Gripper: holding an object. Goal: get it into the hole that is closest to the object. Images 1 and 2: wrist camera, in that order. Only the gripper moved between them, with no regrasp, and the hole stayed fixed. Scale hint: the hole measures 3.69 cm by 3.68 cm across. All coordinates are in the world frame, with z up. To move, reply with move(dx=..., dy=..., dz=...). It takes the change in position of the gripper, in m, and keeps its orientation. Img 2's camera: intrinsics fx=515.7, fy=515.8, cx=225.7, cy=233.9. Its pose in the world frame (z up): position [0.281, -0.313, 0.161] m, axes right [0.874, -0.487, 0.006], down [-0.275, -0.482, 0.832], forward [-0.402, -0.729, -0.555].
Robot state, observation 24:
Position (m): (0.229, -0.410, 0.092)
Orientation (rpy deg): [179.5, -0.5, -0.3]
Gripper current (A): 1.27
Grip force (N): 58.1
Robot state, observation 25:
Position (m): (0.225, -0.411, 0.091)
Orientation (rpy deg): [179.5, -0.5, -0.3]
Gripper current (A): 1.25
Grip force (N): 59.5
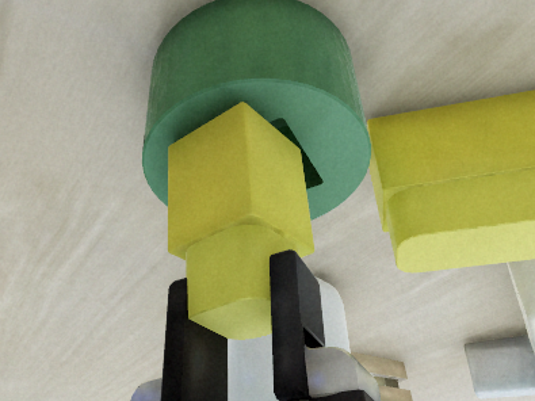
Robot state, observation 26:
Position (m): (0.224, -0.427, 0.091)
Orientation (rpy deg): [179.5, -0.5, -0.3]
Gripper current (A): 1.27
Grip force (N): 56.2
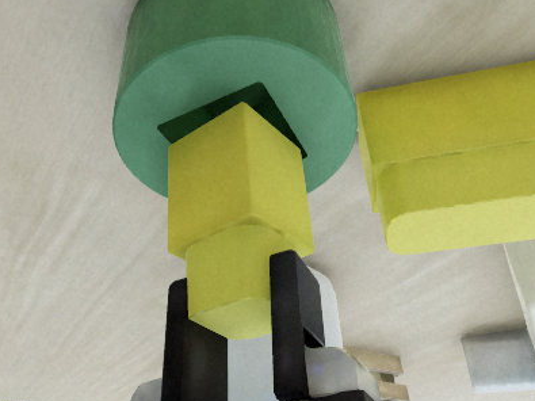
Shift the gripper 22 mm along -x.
move(dx=-0.022, dy=0.000, dz=0.000)
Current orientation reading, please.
[179.5, -0.5, -0.3]
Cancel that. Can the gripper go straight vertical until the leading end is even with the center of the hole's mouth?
move(dx=0.000, dy=0.000, dz=-0.002)
